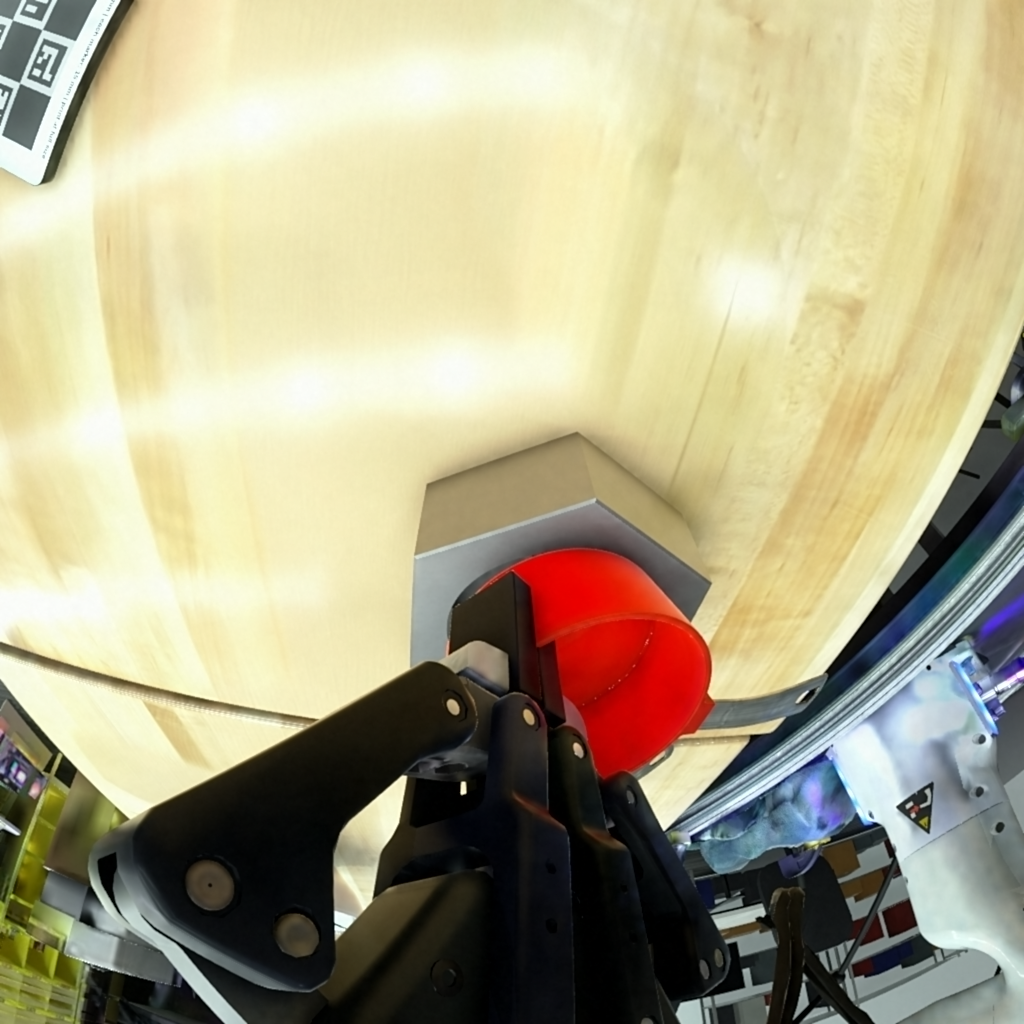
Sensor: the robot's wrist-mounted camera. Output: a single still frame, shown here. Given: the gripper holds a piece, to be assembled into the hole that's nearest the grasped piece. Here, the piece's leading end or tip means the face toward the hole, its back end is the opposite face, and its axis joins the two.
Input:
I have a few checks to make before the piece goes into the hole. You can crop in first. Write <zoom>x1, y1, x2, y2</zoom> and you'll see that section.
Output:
<zoom>340, 460, 760, 880</zoom>
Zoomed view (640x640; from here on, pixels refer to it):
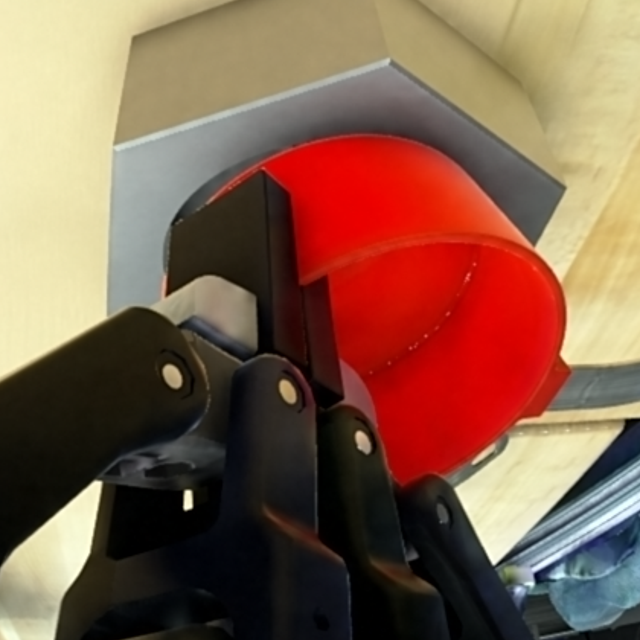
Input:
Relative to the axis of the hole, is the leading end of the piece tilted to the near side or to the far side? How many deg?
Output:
8 degrees to the far side
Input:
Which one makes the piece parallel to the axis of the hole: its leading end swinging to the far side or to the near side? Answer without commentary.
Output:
Near side
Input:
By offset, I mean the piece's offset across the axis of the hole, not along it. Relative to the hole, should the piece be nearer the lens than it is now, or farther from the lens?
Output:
Farther
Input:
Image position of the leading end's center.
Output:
[328, 275]
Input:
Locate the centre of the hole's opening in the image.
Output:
[326, 262]
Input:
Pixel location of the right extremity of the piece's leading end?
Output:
[479, 230]
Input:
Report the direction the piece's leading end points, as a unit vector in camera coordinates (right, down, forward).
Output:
[-0.24, -0.44, 0.86]
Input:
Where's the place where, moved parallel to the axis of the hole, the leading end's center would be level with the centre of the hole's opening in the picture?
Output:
[325, 242]
